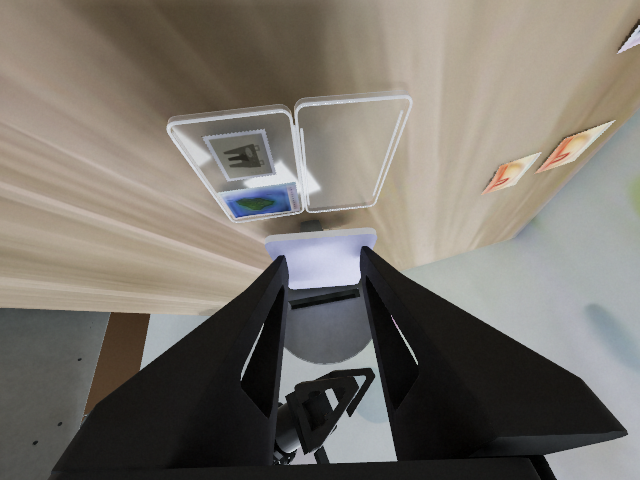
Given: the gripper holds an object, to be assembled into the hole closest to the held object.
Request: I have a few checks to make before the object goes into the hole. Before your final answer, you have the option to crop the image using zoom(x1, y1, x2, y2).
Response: zoom(270, 200, 400, 330)
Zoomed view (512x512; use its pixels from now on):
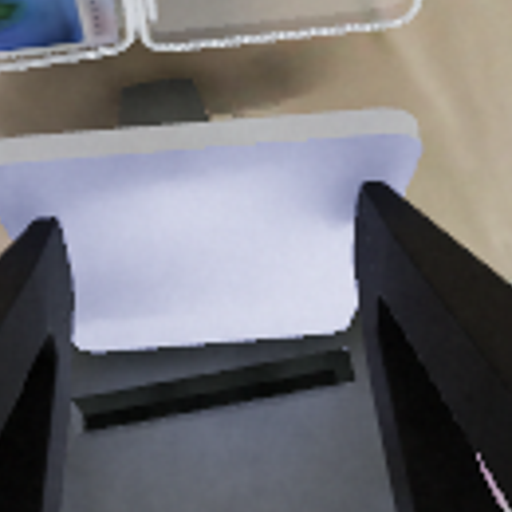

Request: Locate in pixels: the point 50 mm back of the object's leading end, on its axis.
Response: [205, 229]

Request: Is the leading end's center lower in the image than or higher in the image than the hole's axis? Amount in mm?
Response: higher, 9.9 mm

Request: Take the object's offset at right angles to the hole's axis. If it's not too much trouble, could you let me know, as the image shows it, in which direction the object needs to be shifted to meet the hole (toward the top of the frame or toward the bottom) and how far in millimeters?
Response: Toward the bottom of the frame, 9.9 mm

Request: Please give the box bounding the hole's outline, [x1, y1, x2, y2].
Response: [70, 347, 356, 434]

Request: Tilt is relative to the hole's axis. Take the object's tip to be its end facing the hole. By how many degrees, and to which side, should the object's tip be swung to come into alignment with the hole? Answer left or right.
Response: 2 degrees, left

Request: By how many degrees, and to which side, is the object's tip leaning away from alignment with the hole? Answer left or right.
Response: 2 degrees, right

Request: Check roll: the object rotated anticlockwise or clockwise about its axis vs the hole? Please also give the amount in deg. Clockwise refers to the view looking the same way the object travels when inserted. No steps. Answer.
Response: clockwise, 6°

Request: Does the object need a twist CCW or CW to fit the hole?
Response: It needs a 6° twist CCW.

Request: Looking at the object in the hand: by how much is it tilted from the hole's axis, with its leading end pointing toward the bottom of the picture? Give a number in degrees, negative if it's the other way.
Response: 1

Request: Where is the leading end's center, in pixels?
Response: [212, 334]
